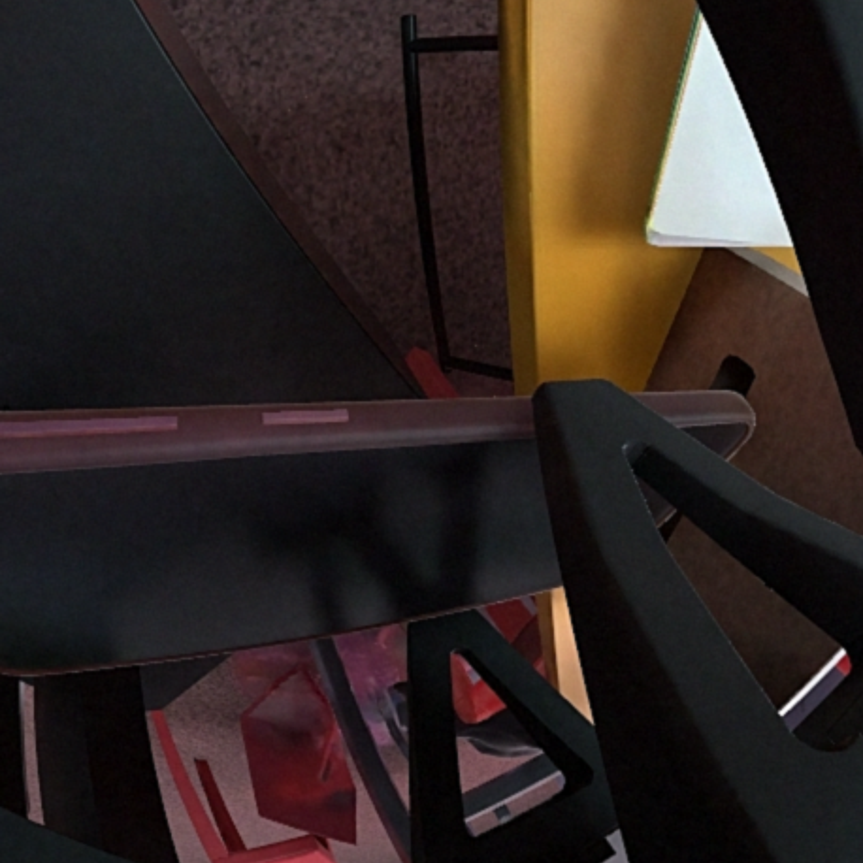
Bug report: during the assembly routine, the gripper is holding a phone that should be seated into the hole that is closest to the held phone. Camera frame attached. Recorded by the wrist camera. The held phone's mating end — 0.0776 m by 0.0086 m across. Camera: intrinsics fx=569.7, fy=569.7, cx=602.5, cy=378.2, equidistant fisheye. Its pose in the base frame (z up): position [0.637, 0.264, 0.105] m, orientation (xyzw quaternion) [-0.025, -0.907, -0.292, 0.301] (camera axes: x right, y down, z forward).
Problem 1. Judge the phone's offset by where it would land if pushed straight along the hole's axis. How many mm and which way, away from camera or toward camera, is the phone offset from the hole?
9.8 mm toward the camera.
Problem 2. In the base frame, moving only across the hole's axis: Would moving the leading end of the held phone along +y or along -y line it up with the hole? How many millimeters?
4.7 mm +y
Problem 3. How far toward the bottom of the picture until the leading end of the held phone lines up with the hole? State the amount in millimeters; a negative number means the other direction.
-3.8
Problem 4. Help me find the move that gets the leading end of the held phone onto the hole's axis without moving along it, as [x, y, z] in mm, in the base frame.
[1.1, 4.7, -9.4]
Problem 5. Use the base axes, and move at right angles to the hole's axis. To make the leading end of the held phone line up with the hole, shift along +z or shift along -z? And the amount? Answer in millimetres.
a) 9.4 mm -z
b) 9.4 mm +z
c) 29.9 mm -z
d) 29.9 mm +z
a
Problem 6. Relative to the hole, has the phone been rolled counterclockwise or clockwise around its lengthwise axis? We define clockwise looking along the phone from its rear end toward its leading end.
clockwise
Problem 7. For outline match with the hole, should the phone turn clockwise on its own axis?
no
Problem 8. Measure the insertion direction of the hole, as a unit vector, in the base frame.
[-0.97, 0.23, 0.00]
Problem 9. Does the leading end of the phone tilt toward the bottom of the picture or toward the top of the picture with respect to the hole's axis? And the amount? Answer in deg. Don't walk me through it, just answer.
0°
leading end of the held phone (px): x=672, y=497
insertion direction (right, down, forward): [0.76, -0.02, 0.65]
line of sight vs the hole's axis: 43°
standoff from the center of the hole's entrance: 15.6 mm
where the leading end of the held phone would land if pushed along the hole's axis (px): x=710, y=487
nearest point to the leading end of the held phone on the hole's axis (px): x=643, y=488
